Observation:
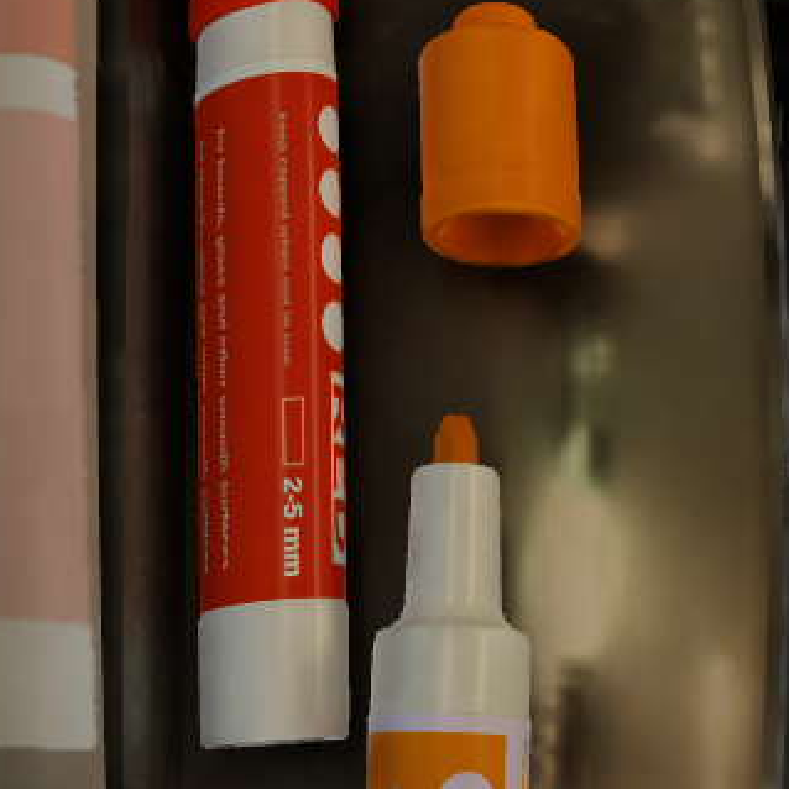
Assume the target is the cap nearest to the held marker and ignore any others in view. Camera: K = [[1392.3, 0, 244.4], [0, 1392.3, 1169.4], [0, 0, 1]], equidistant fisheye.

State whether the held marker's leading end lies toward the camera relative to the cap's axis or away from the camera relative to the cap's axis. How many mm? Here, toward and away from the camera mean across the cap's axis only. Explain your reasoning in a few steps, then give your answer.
Leading end at (456, 416), cap at (502, 238)
Gap along the axis ≈ 23.1 mm
Pushed straight in, it lands at (450, 228)
Its miss has a component of 10.5 px toward the camera
Scale that way ≈ 3.37 px/mm
Offset = 10.5 / 3.37 = 3.1 mm
Final answer: toward, 3.1 mm
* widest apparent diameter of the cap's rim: 124 px
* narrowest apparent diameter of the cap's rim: 47 px
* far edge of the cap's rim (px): (502, 261)
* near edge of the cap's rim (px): (502, 214)
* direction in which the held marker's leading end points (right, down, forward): [0.01, -0.97, -0.26]
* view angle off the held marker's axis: 74 degrees
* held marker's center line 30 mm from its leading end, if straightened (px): (459, 683)
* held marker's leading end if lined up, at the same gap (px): (509, 424)
